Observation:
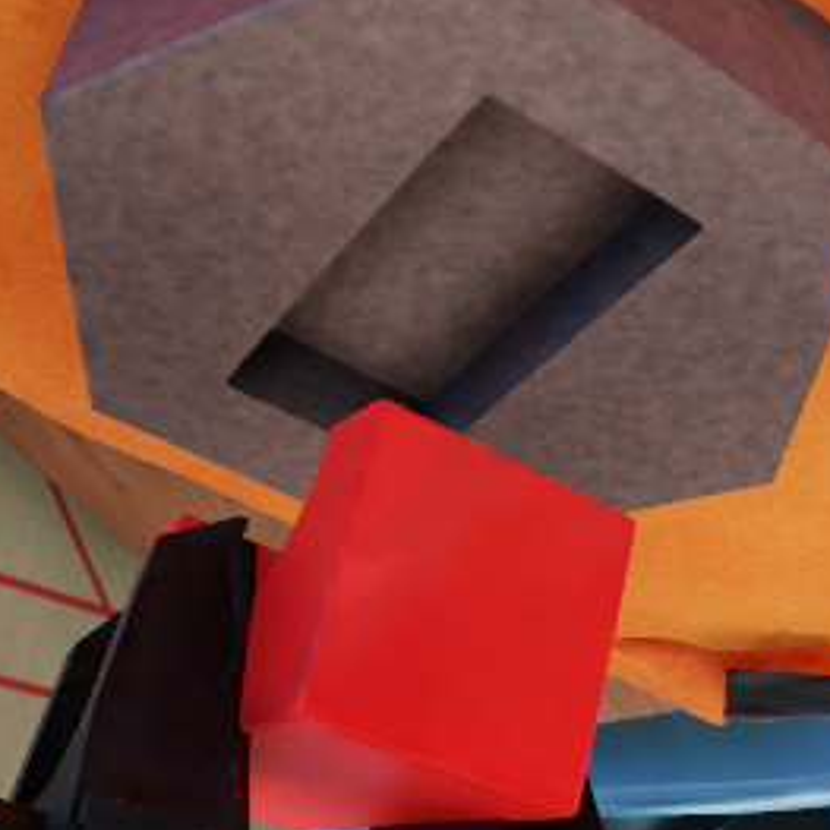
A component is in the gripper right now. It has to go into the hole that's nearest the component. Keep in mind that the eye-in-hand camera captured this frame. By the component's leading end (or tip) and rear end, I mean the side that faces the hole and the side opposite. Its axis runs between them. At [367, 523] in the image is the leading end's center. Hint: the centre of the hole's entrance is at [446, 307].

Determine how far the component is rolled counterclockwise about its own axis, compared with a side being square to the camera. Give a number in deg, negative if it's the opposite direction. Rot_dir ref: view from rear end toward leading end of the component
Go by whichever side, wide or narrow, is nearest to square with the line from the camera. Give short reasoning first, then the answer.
Across its leading end, its midline runs from [248, 471] to [479, 572]
Square to the camera, that would run from [236, 488] to [498, 558]
So it's rolled about 24° clockwise
Final answer: -24
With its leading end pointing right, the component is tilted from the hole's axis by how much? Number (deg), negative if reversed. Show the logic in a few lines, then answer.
Leading end at [367, 523]
20 mm back along its center line: [320, 700]
If it were straight, that would be at [345, 686]
The difference has a component of 24.1 px left
At about 9.89 px/mm, that's 24.1 / 9.89 = 2.4 mm
Its rear end leans asin(2.4 / 20) = 7° that way, so its leading end points right
Final answer: 7
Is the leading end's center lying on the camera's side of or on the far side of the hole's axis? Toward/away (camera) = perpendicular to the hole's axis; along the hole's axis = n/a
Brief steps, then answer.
Leading end at [367, 523], hole at [446, 307]
Gap along the axis ≈ 31.1 mm
Pushed straight in, it lands at [397, 312]
Its miss has a component of 10.8 px away from the camera
Scale that way ≈ 5.78 px/mm
Offset = 10.8 / 5.78 = 1.9 mm
Final answer: far side
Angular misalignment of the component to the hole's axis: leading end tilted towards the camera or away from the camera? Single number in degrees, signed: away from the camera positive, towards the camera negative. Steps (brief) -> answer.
If it were straight, the component would be seen about 55° from end-on
It's seen about 70° from end-on
Its rear end leans 70 - 55 = 15° away from the camera, so its leading end points towards the camera
Final answer: -15
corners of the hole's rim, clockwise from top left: [486, 92], [706, 226], [415, 473], [223, 383]
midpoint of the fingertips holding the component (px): [322, 633]
